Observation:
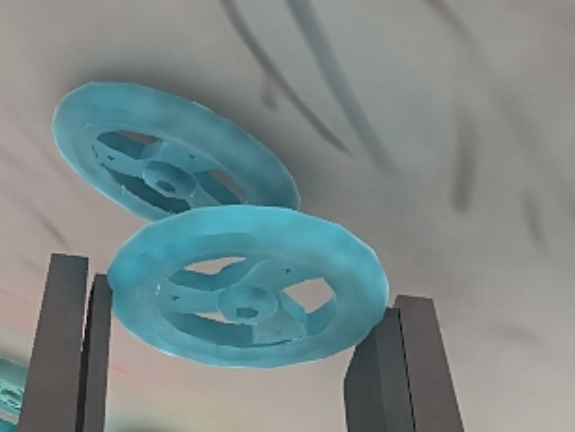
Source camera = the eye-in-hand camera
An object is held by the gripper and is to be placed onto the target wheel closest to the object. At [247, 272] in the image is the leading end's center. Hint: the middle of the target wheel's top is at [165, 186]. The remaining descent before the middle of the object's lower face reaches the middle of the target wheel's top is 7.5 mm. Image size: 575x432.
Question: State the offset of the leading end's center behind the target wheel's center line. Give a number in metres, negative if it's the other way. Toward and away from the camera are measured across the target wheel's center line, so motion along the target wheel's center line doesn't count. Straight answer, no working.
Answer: -0.005

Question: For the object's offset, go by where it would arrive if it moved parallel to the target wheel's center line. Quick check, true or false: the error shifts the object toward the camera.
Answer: True

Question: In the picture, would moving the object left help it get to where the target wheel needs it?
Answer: Yes

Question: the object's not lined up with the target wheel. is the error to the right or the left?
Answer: to the right

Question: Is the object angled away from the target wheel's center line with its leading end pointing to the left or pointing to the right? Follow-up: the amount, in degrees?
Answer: 18° left

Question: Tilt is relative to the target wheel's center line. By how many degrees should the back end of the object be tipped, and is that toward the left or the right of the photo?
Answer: 18°, toward the left.

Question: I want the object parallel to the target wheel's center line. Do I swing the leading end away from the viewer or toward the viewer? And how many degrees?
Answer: 13° toward

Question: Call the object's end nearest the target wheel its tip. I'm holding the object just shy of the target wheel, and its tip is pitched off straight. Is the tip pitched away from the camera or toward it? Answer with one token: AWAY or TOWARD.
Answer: AWAY
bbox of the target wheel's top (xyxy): [48, 111, 285, 253]
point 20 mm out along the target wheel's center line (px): [92, 338]
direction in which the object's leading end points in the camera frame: [0.04, -0.83, 0.56]
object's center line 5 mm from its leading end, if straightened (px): [230, 312]
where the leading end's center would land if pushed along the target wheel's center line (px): [273, 215]
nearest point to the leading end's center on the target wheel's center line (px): [139, 241]
